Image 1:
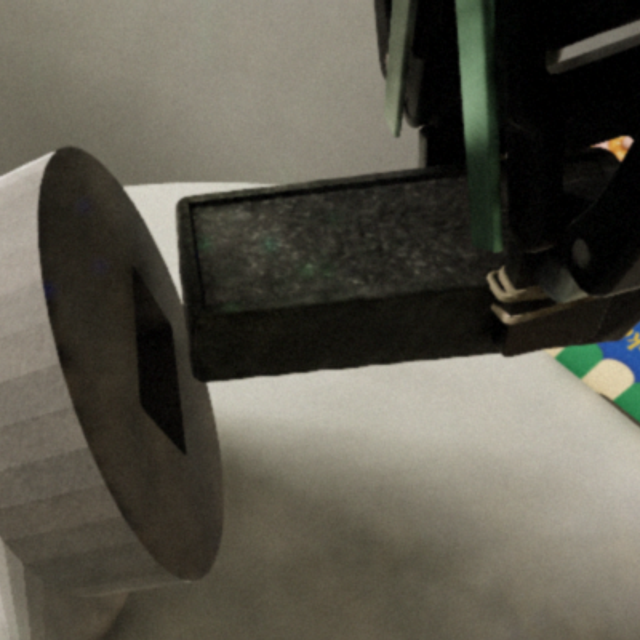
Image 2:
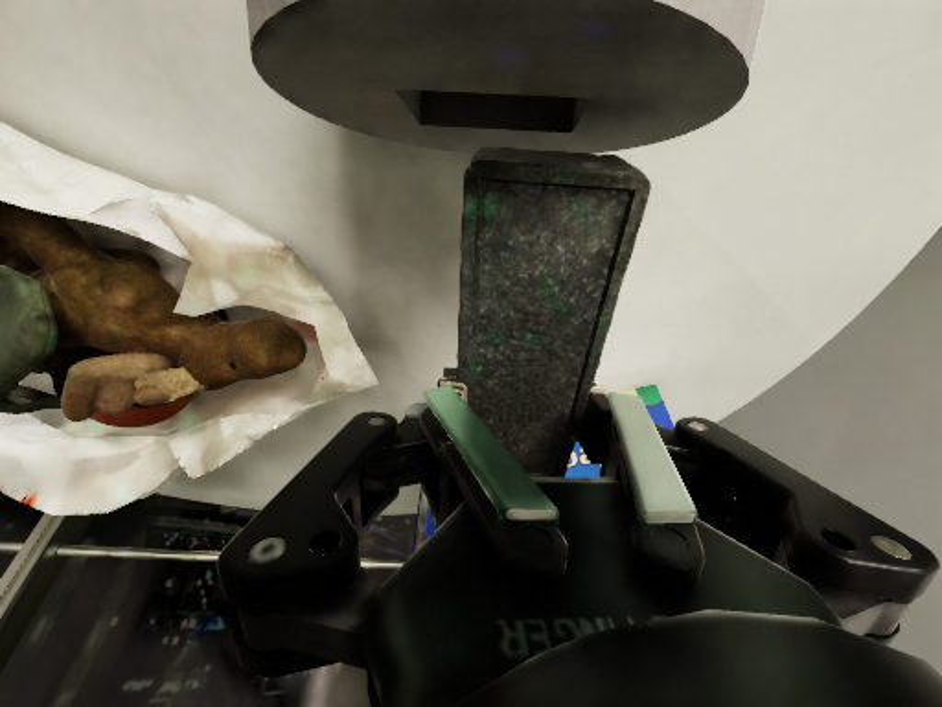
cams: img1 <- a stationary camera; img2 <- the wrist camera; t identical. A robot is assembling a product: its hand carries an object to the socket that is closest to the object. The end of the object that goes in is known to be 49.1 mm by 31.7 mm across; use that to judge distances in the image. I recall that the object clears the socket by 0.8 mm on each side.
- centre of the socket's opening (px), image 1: (159, 359)
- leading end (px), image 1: (182, 290)
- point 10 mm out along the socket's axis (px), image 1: (190, 349)
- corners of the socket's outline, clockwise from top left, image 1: (131, 262), (172, 326), (186, 458), (140, 406)
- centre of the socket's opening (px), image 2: (493, 113)
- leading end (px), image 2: (554, 156)
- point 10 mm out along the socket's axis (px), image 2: (491, 151)
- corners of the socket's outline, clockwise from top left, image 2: (393, 88), (595, 98), (571, 133), (419, 125)
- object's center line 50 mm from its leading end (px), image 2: (530, 311)
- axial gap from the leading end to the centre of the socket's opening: 1.13 cm
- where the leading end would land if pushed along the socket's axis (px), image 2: (559, 111)
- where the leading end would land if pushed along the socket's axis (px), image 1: (147, 302)

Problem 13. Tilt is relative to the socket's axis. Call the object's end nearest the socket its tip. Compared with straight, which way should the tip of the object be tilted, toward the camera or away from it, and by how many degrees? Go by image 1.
Away from the camera, 13°

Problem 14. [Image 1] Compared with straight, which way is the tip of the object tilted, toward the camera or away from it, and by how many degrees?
Toward the camera, 13°

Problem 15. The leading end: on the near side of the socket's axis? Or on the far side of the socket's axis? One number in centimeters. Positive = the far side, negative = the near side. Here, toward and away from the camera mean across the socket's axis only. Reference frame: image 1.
0.79

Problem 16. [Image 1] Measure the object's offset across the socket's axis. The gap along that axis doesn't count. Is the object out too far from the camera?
Yes

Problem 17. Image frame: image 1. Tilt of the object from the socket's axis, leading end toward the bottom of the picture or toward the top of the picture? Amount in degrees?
up, 12°

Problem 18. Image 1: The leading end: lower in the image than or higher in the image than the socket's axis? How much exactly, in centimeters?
higher, 1.73 cm

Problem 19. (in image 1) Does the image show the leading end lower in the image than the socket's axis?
no

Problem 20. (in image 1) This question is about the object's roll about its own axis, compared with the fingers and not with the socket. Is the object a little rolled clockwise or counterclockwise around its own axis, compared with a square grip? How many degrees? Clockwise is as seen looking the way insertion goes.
counterclockwise, 8°
